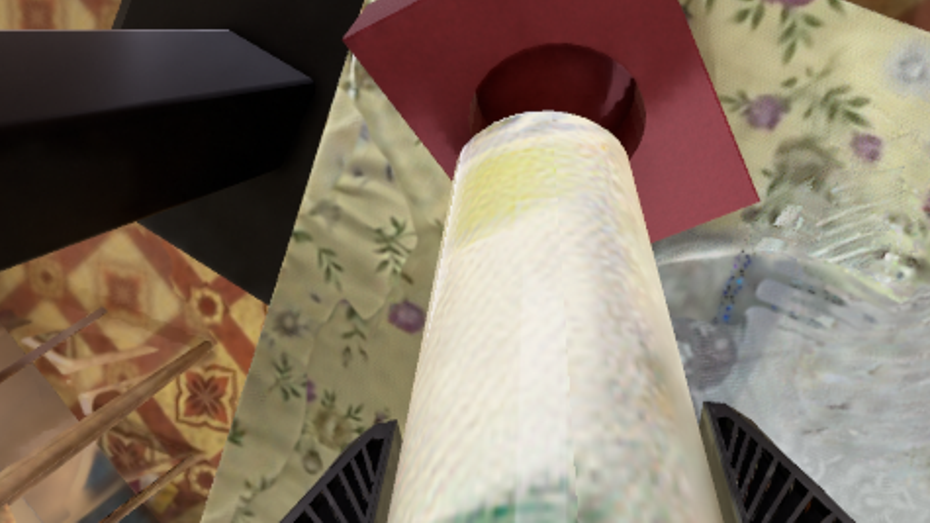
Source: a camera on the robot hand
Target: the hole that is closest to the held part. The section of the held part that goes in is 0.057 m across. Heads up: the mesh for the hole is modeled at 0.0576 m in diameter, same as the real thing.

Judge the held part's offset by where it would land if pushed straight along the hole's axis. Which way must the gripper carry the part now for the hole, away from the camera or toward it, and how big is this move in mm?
Toward the camera, 11.6 mm.

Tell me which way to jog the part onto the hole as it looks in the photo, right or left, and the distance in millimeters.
Right, 5.4 millimeters

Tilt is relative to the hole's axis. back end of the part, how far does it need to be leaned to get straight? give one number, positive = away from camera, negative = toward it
-10°

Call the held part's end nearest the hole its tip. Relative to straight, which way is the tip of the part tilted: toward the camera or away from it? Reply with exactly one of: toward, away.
toward
